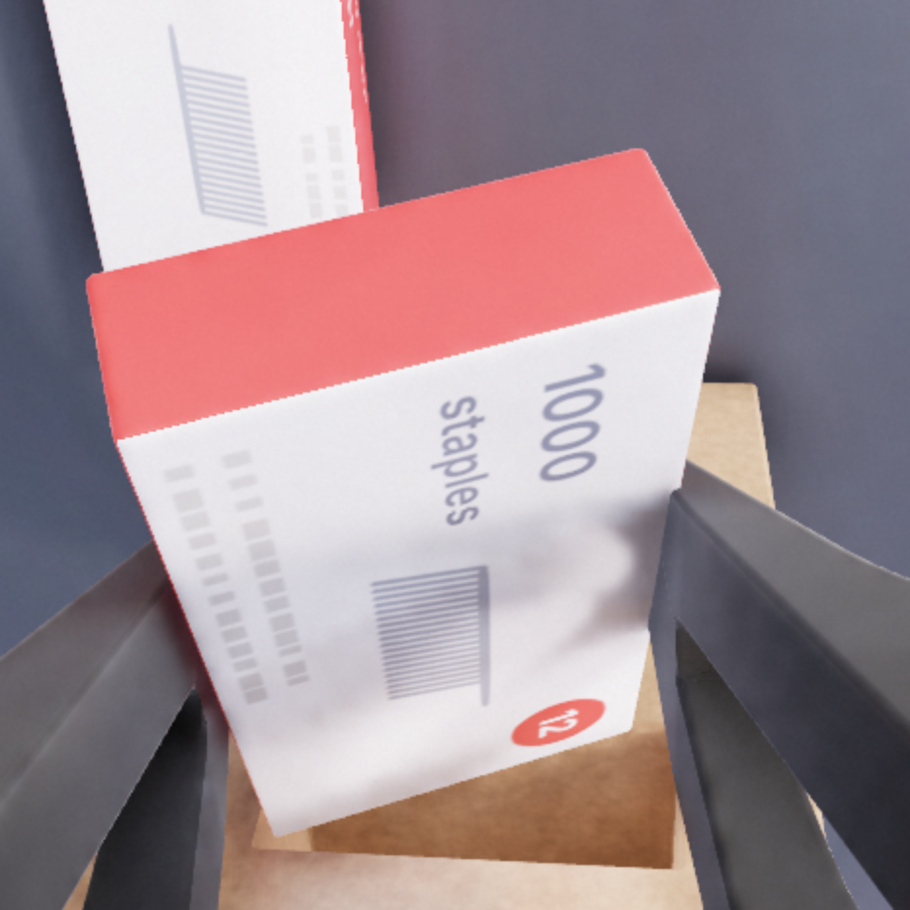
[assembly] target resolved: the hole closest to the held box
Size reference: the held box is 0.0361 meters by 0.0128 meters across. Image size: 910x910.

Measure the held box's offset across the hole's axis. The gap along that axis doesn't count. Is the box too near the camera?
No
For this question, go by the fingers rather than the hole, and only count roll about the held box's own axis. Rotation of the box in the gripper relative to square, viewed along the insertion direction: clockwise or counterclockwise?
Counterclockwise
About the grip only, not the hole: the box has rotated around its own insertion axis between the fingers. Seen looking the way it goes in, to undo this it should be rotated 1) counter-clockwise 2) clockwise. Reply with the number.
2
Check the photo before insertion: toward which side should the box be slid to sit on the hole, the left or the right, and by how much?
The right, 3 mm
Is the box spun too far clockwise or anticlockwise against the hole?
anticlockwise
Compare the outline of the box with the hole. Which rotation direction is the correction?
Clockwise
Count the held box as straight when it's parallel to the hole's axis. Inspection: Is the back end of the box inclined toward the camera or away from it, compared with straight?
The back end is inclined 21° toward the camera.
